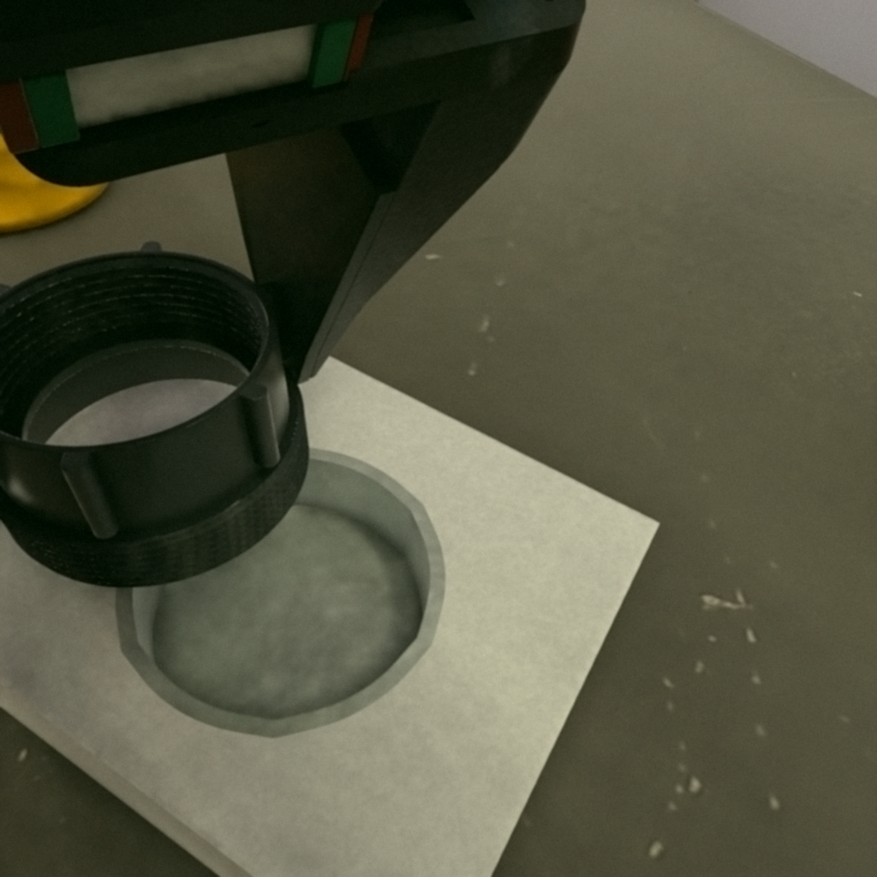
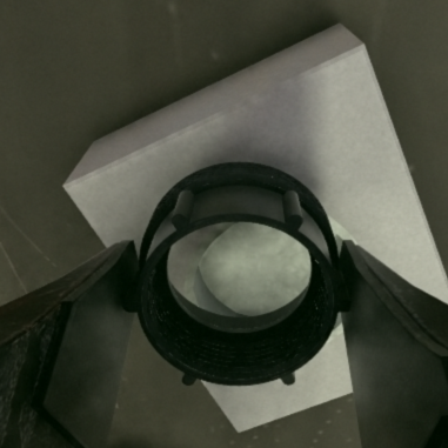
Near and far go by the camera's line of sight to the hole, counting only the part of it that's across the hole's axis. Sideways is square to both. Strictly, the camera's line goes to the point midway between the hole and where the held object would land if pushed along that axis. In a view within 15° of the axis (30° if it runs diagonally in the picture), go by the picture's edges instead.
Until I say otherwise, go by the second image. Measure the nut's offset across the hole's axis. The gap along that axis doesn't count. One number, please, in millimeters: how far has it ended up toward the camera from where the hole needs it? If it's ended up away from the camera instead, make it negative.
+25 mm
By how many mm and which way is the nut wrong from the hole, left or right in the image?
11 mm left
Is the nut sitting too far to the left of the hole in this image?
Yes
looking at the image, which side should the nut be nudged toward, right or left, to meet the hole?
right
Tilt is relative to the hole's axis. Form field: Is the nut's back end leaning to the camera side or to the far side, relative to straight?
The back end leans 4° to the camera side.
